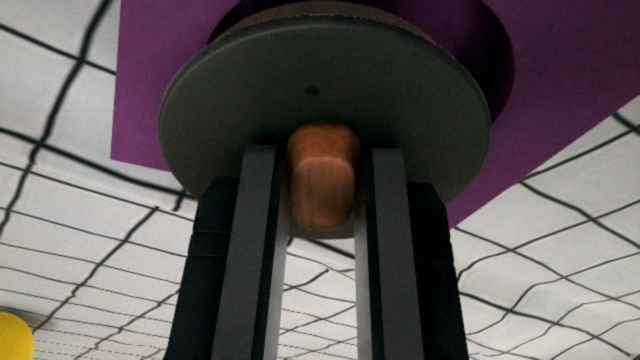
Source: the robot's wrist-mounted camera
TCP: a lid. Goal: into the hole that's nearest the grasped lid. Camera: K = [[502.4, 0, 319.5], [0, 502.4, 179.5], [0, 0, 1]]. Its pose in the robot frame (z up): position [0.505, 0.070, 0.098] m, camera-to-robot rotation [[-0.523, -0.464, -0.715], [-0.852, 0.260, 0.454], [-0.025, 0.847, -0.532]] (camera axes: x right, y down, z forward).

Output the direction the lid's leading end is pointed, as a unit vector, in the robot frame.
[-0.06, 0.05, -1.00]
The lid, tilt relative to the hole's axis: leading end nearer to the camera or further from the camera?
Further
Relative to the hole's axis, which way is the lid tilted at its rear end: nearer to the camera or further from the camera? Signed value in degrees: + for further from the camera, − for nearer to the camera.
-4.4
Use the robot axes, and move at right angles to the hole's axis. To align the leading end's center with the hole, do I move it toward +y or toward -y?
-y
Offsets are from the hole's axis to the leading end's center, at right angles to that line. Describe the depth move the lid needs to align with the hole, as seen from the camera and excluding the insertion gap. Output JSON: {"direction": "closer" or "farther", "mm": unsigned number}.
{"direction": "closer", "mm": 1}
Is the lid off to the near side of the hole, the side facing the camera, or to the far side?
far
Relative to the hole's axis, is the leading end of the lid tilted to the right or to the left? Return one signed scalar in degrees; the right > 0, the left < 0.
-0.5
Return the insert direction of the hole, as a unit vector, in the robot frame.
[0.00, 0.00, -1.00]
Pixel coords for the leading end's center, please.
[324, 114]
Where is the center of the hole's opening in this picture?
[354, 98]
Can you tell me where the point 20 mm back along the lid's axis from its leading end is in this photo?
[322, 196]
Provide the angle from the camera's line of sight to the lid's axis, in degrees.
45.9 deg
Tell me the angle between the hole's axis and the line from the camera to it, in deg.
48.7 deg
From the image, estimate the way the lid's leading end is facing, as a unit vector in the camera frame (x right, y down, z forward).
[0.02, -0.80, 0.60]
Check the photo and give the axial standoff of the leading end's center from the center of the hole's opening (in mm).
3 mm
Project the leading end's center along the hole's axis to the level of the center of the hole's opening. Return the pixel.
[324, 101]
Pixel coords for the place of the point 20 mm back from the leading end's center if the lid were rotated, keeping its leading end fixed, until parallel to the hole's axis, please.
[321, 200]
